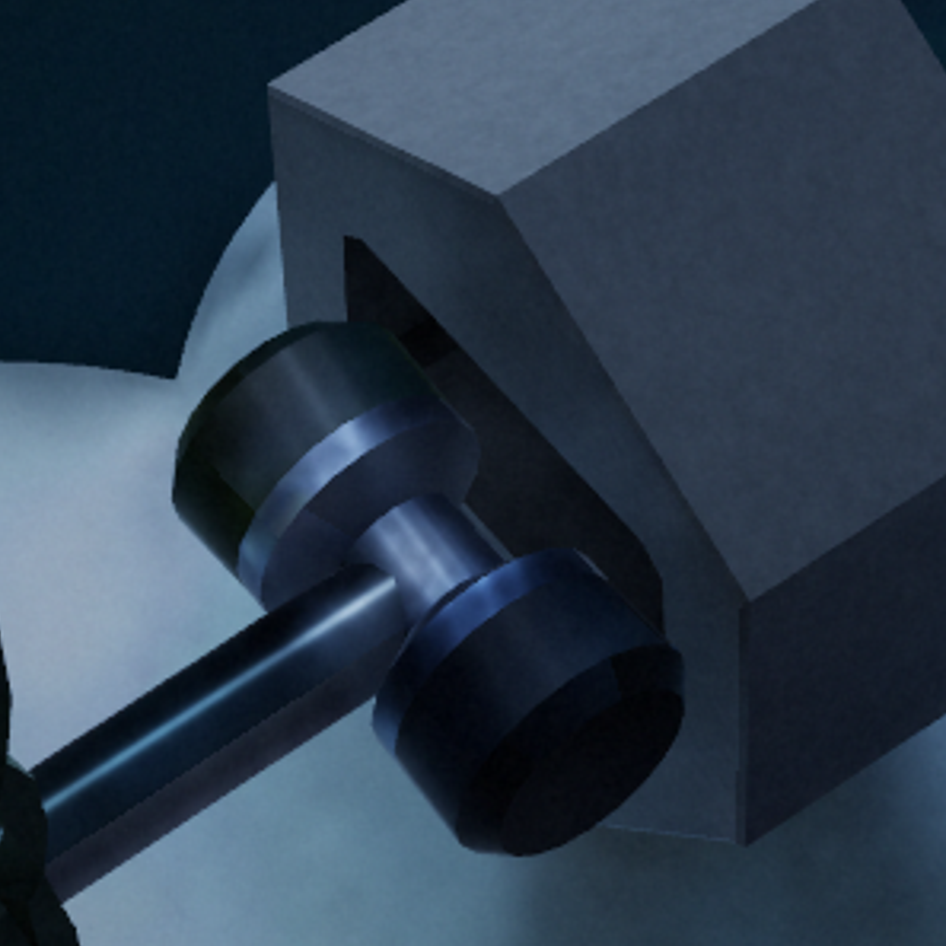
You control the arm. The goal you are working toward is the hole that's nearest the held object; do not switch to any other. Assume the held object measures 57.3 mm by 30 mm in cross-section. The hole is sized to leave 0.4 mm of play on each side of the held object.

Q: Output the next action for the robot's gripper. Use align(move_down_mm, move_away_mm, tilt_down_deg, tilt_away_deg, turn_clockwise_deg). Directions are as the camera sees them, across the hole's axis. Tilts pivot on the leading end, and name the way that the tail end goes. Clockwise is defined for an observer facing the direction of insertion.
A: align(-5.9, 23.7, -1, -1, -3)

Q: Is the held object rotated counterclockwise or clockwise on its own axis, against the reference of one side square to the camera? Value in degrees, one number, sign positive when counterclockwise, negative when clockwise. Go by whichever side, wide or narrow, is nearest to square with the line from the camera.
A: +25
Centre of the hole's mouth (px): (502, 469)
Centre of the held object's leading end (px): (540, 510)
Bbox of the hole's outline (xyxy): [339, 215, 664, 723]
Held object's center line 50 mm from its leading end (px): (154, 764)
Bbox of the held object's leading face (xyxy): [389, 324, 696, 699]
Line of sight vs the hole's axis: 71 deg
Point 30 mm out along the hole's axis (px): (278, 610)
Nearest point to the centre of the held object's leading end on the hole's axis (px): (450, 501)
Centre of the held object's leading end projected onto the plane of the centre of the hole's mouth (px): (593, 476)
